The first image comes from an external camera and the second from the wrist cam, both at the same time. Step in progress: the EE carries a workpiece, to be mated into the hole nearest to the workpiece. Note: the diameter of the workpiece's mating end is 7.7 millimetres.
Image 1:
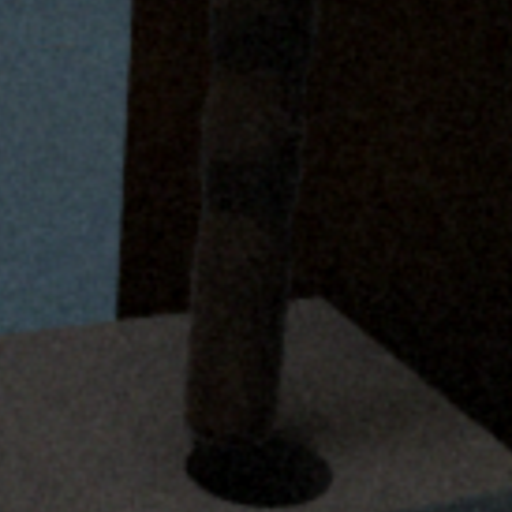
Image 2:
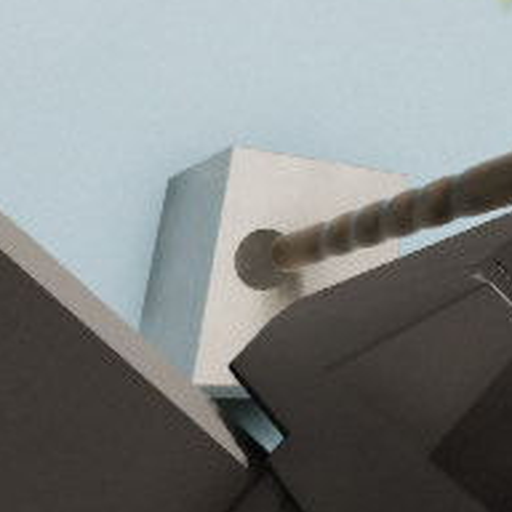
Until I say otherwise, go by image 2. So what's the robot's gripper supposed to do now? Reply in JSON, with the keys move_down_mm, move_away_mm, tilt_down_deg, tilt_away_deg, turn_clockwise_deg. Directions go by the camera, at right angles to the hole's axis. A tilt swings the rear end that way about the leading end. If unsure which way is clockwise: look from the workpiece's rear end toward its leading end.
{"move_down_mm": -0.3, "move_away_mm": -3.6, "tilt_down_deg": 0, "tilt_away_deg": 1, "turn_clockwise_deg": 0}
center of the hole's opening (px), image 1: [259, 470]
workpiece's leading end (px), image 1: [229, 428]
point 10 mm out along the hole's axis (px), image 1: [268, 365]
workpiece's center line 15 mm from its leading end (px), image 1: [242, 265]
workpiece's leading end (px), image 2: [287, 252]
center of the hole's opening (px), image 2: [265, 258]
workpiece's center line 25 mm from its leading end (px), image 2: [347, 233]
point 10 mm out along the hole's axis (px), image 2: [287, 251]
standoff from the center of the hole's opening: 2.4 mm
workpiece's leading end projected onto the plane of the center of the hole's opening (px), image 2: [282, 254]
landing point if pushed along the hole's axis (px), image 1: [227, 453]
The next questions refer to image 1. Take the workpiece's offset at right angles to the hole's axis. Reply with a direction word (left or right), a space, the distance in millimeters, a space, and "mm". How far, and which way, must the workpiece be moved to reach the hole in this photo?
right 2.8 mm
